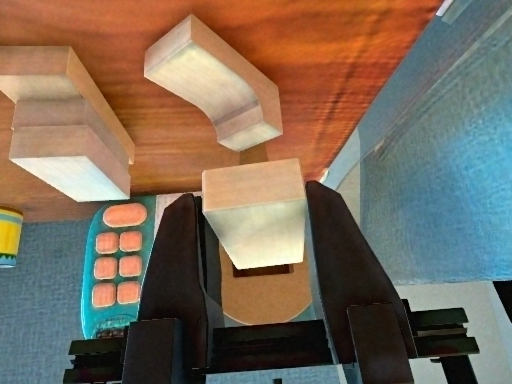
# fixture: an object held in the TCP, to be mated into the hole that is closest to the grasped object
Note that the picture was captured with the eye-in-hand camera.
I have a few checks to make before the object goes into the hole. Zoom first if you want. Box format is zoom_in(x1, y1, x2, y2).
zoom_in(180, 120, 350, 290)
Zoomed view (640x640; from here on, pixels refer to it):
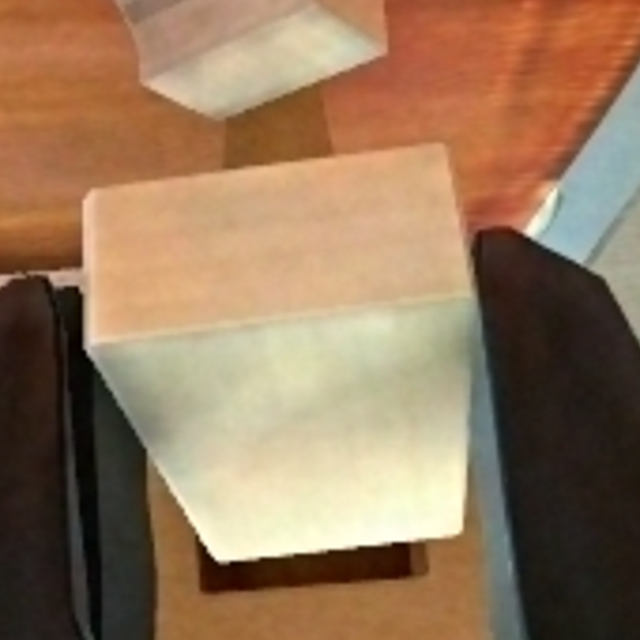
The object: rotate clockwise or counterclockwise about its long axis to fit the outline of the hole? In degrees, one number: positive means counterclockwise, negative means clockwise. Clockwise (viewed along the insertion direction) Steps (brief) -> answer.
Across its leading end, its midline runs from (211,505) to (454,476)
Matched to the hole, that would run from (211,504) to (454,478)
So it's rolled about 1° counterclockwise
So: -1
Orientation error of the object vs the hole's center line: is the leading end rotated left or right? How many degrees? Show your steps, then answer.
Leading end at (332,491)
50 mm back along its center line: (287,305)
If it were straight, that would be at (392,411)
The difference has a component of 102.1 px left
At about 11.95 px/mm, that's 102.1 / 11.95 = 8.5 mm
Its back end leans asin(8.5 / 50) = 10° that way, so its leading end points right
So: Right, 10°
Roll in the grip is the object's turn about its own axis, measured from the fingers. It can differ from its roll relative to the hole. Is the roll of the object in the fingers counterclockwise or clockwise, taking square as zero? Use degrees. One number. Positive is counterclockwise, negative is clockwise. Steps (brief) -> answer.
Across its leading end, its midline runs from (211,505) to (454,476)
Square in the fingers, that would run from (211,503) to (454,479)
So it's rolled about 1° counterclockwise
So: 1
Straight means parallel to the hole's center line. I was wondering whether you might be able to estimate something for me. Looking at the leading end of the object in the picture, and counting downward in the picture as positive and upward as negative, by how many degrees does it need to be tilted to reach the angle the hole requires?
-11°
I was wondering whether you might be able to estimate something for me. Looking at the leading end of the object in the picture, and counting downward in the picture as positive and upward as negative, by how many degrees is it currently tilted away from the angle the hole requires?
+11°
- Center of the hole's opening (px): (309,520)
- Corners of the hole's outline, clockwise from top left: (191,464), (415,448), (430,576), (198,595)
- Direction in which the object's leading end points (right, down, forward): [0.11, 0.48, 0.87]
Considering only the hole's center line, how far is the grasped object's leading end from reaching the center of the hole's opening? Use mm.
Hard to tell when looking along the axis: roughly 21 to 40 mm. A look from the side would settle it.
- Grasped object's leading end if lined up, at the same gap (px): (332,490)
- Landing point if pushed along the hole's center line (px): (309,520)
